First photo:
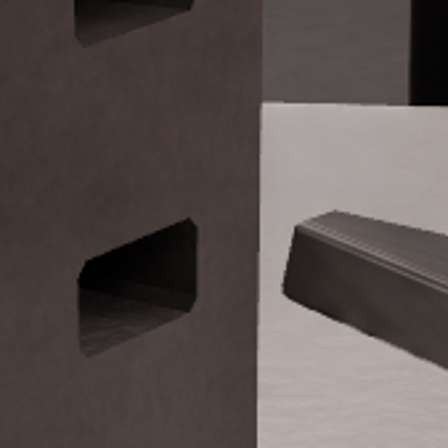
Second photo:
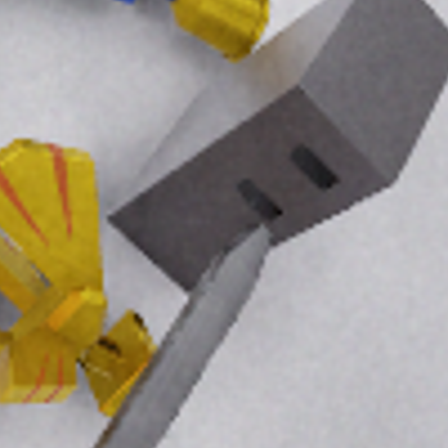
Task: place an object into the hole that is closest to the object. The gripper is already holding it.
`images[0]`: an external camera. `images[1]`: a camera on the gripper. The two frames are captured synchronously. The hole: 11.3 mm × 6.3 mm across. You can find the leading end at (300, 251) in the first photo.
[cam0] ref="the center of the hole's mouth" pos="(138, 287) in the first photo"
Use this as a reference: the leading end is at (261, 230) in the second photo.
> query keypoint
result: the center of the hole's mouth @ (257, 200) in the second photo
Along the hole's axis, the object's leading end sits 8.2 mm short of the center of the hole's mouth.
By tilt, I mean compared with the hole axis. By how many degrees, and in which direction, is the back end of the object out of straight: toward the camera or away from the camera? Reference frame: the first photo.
5°, away from the camera
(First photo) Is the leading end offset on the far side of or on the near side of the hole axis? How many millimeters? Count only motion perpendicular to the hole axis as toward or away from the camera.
Far side, 1.9 mm
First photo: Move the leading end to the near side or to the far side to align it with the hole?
Near side
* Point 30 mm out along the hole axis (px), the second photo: (199, 292)
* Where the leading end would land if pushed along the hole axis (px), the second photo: (276, 206)
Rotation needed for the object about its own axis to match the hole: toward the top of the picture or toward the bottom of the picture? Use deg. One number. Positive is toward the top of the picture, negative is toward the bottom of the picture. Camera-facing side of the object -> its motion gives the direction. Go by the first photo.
-6
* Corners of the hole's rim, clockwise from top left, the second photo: (231, 187), (248, 177), (284, 213), (267, 222)
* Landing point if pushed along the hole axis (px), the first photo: (173, 226)
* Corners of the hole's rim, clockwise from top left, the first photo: (77, 264), (197, 214), (197, 309), (78, 362)
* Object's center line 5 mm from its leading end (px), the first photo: (385, 278)
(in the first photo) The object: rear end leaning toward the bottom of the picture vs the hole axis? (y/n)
Yes
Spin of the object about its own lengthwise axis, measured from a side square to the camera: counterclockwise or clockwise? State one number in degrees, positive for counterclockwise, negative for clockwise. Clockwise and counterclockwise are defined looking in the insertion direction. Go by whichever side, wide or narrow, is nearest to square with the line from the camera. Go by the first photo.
20
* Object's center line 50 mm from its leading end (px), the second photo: (146, 413)
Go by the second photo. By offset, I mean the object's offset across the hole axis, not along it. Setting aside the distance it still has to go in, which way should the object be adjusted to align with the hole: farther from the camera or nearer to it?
Farther
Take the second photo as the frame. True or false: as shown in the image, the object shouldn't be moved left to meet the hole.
False
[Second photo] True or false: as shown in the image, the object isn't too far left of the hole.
True
